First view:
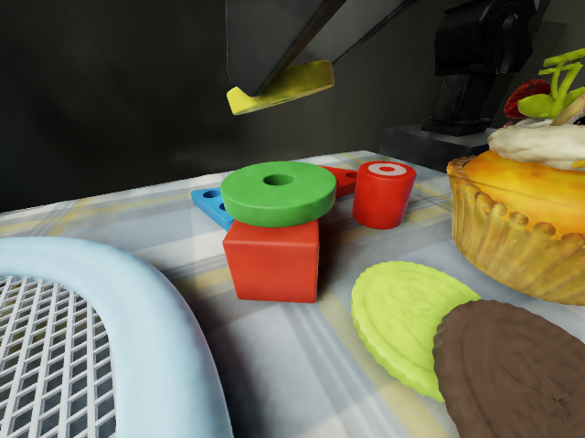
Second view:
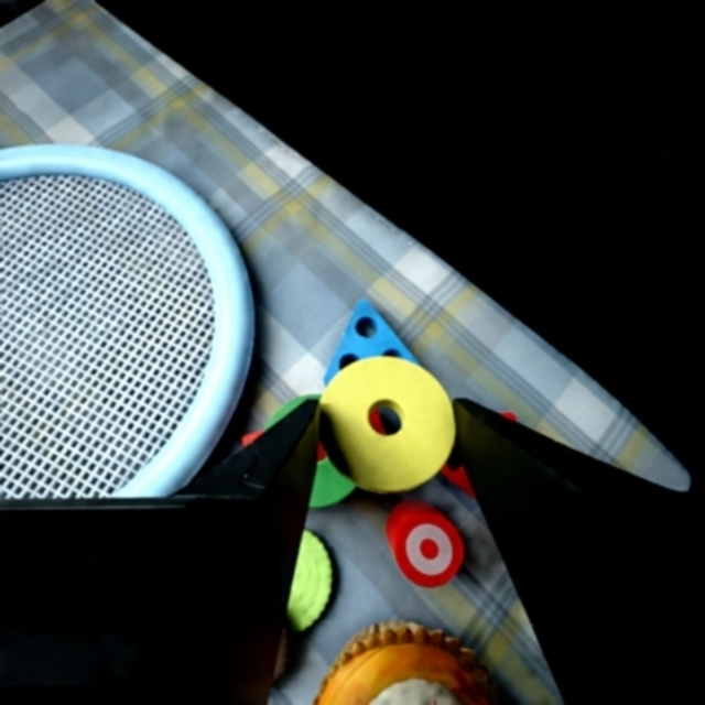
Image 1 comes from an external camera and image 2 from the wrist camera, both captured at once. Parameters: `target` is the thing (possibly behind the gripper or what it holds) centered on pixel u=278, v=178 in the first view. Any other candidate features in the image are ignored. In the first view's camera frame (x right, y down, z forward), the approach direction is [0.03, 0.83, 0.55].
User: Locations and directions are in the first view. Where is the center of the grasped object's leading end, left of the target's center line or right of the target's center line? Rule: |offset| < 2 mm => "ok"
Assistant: Right
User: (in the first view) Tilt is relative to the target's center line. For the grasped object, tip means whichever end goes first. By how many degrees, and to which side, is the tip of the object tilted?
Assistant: 13° to the right
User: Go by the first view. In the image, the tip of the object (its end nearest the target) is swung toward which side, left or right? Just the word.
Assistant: right
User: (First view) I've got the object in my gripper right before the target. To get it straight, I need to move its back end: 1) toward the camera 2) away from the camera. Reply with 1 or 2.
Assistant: 1
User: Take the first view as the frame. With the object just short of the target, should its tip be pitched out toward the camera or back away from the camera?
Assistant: Back away from the camera
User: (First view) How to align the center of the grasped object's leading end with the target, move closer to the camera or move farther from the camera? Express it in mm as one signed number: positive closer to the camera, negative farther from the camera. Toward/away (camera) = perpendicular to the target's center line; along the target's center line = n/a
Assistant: 27
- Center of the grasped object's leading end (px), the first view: x=283, y=101
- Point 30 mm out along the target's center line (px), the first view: x=272, y=86
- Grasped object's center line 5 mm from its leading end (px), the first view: x=279, y=87
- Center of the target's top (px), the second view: x=314, y=448
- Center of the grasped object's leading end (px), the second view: x=384, y=424
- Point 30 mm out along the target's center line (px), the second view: x=306, y=450
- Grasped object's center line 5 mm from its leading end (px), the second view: x=385, y=419
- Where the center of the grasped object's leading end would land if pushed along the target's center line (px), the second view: x=377, y=426
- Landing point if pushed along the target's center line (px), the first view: x=285, y=157
